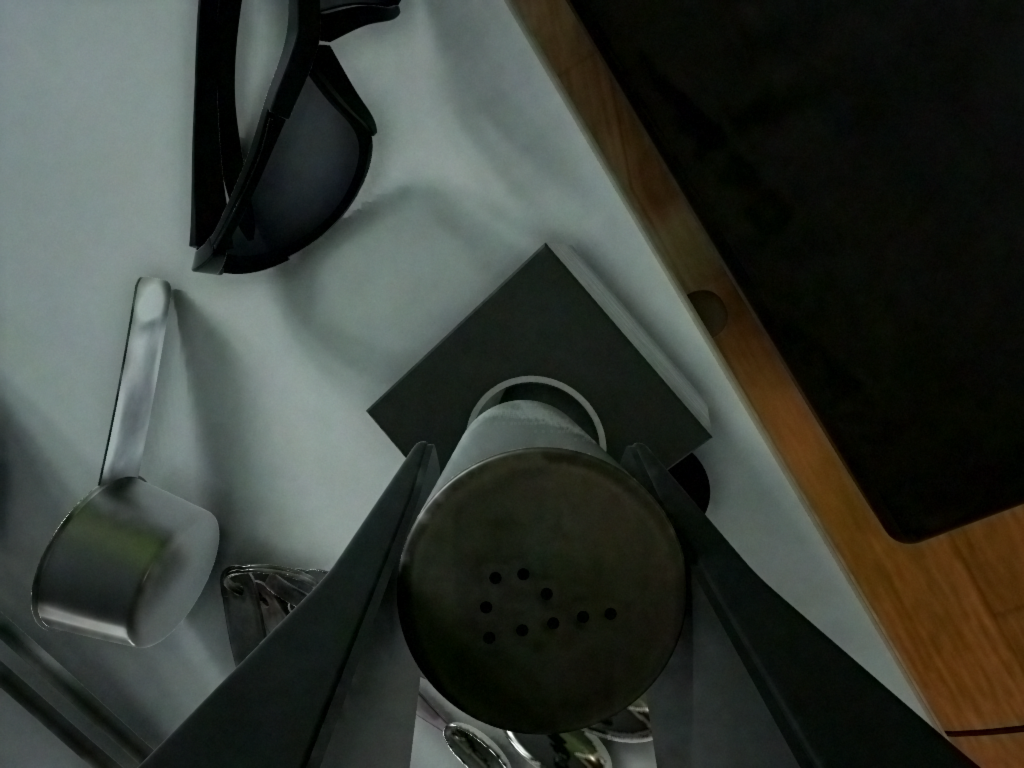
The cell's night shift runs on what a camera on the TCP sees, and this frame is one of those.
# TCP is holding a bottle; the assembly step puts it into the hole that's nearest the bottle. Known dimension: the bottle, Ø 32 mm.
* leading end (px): (523, 469)
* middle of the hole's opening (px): (534, 446)
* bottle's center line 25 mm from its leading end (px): (526, 491)
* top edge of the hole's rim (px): (534, 382)
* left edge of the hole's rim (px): (471, 442)
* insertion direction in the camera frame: [0.25, -0.19, 0.95]
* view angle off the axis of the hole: 21°
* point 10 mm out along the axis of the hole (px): (524, 458)
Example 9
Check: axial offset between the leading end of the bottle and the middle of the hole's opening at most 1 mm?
no
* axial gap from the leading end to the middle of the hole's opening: 12 mm
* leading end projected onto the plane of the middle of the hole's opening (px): (534, 453)
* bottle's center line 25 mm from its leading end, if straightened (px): (493, 509)
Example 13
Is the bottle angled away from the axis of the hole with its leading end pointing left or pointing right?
left
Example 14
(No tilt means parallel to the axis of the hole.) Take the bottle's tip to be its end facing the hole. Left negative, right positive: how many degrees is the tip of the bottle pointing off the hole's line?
-15°
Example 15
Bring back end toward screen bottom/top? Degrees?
Toward screen bottom, 9°
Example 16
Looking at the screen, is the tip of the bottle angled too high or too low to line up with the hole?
Too low
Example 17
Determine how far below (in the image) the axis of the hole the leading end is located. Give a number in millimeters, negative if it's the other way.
2
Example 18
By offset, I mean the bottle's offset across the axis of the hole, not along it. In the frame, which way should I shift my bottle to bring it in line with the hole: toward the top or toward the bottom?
top
